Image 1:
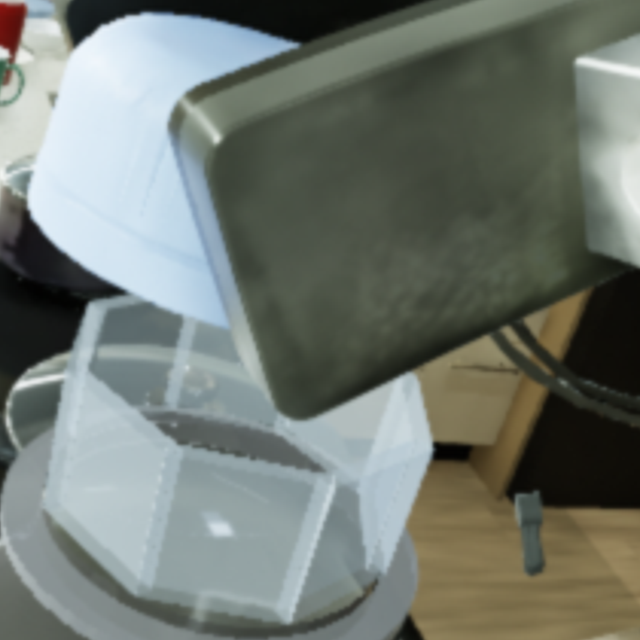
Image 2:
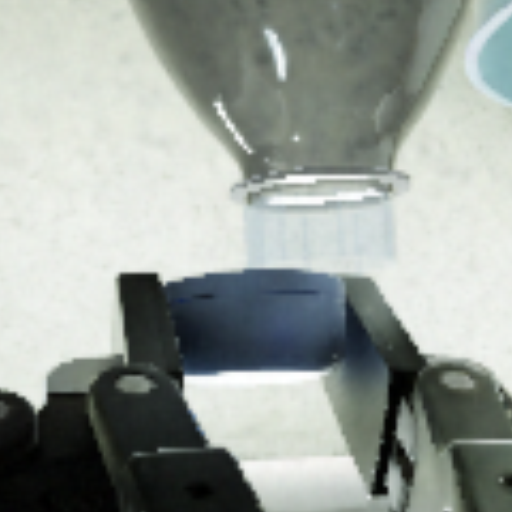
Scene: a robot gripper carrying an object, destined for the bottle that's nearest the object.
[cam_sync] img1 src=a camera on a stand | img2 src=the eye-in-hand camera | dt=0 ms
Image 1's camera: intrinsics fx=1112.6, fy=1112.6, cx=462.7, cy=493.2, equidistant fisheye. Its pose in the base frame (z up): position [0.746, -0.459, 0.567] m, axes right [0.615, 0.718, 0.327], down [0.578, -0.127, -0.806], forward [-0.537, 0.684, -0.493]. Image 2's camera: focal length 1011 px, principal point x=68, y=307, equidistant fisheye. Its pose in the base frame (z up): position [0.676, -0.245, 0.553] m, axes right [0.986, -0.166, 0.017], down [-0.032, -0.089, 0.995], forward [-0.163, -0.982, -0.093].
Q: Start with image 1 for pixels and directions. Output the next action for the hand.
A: Swing the object's tail end 3.9° left, pivoting on its leading end. Shift the object 4.3 mm right and 13.2 mm closer to the camera. Then slide it straight on.
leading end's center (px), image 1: x=226, y=246
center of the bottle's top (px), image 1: x=253, y=371
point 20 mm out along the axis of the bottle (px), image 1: x=334, y=97
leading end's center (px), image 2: x=248, y=287
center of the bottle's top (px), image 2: x=324, y=268
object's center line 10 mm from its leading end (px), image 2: x=251, y=347
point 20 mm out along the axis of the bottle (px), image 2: x=328, y=386
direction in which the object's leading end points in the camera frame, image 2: [-0.02, -0.99, 0.17]
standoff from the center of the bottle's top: 3.3 mm
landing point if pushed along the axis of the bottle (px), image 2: x=247, y=268
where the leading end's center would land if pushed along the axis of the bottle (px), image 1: x=216, y=283
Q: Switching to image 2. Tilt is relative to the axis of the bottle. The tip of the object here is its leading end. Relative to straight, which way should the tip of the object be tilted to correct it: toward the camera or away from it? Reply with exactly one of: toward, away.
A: toward
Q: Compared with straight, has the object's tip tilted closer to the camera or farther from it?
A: Farther from the camera.
